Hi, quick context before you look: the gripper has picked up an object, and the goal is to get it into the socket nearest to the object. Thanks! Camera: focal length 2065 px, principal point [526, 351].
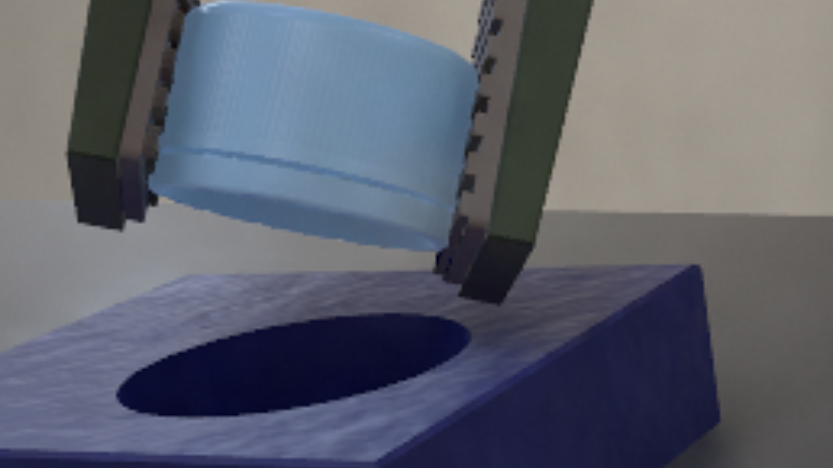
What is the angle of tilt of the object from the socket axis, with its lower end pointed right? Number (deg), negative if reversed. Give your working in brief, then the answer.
Lower end at [299, 219]
10 mm back along its center line: [318, 124]
If it were straight, that would be at [282, 123]
The difference has a component of 35.2 px right
At about 9.85 px/mm, that's 35.2 / 9.85 = 3.6 mm
Its top leans asin(3.6 / 10) = 21° that way, so its lower end points left
Answer: -21
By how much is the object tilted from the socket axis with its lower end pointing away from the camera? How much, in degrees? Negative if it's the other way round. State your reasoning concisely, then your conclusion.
If it were straight, the object would be seen about 80° from end-on
It's seen about 96° from end-on
Its top leans 96 - 80 = 16° away from the camera, so its lower end points toward the camera
Answer: -16
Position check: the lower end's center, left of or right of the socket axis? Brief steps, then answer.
Lower end at [299, 219], socket at [294, 361]
Gap along the axis ≈ 14.6 mm
Pushed straight in, it lands at [323, 356]
Its miss has a component of 29.3 px right
Scale that way ≈ 9.66 px/mm
Offset = 29.3 / 9.66 = 3.0 mm
Answer: right
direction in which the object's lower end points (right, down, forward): [-0.19, 0.98, -0.05]
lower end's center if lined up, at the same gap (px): [270, 225]
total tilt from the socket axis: 26°
